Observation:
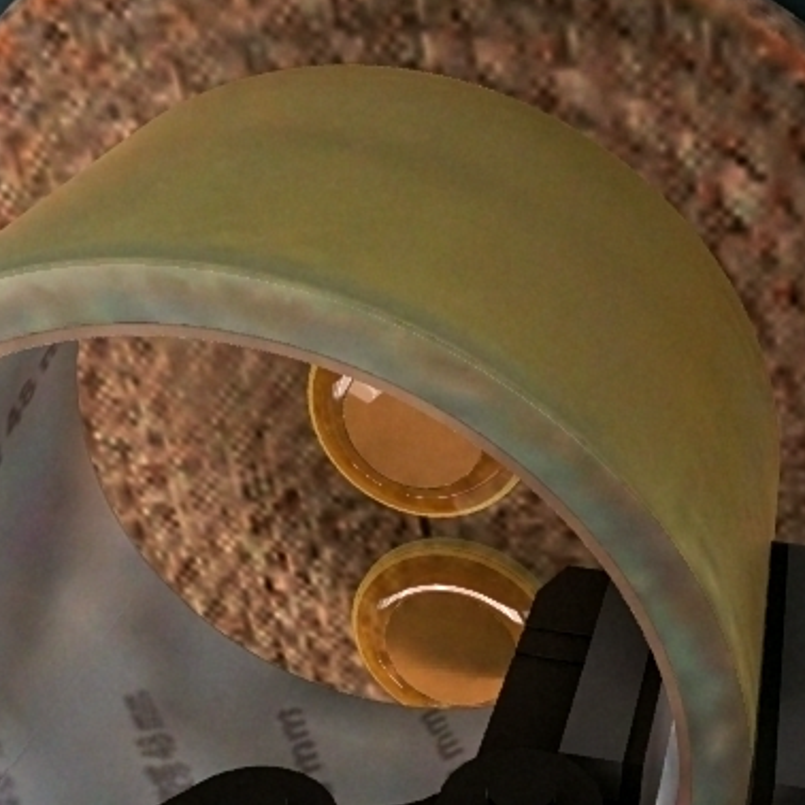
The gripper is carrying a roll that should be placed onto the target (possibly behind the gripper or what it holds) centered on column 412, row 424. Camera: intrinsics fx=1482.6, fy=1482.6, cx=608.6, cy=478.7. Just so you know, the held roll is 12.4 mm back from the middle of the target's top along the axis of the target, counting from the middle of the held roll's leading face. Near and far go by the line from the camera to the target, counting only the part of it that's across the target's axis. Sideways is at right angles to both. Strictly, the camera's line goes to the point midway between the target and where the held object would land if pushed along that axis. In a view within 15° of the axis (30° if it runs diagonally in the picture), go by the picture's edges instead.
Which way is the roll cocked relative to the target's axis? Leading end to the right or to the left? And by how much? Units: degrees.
4° left
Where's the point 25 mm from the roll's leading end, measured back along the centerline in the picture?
(331, 565)
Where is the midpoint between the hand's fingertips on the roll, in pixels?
(717, 654)
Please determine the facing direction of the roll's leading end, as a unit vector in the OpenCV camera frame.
[0.14, -0.50, 0.85]
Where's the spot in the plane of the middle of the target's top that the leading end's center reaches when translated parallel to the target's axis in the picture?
(427, 402)
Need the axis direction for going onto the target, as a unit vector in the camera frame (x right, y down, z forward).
[0.20, -0.47, 0.86]
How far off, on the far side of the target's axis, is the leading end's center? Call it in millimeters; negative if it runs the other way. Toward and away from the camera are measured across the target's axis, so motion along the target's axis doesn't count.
-4
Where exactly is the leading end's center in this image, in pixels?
(395, 447)
